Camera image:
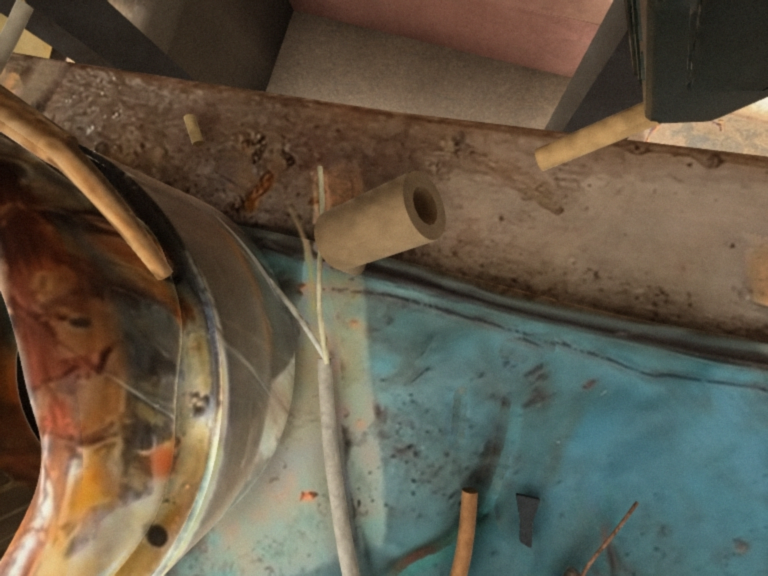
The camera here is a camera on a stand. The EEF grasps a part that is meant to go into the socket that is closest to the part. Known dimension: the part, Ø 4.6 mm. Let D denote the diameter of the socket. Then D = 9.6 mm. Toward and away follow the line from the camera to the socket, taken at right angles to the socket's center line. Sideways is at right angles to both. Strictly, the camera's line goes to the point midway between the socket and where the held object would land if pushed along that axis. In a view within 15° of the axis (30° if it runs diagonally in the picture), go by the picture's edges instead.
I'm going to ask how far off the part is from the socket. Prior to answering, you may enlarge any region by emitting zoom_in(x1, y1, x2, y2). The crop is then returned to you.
zoom_in(380, 0, 700, 320)
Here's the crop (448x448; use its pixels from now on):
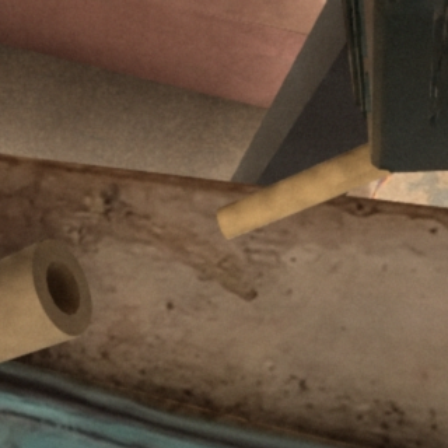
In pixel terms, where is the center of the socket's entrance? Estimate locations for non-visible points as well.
(63, 287)
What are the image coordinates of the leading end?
(223, 223)
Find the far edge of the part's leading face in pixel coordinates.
(227, 222)
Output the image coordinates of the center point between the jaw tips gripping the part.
(350, 137)
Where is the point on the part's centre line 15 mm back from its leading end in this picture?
(342, 174)
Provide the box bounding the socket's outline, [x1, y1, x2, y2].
[46, 260, 80, 315]
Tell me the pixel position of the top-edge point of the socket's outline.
(53, 260)
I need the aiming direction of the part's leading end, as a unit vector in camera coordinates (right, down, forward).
[-0.75, 0.23, 0.62]
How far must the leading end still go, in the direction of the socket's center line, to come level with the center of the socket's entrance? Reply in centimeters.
2.7 cm
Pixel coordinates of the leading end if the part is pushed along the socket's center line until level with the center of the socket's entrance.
(63, 287)
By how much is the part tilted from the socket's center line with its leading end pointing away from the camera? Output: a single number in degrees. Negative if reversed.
-1
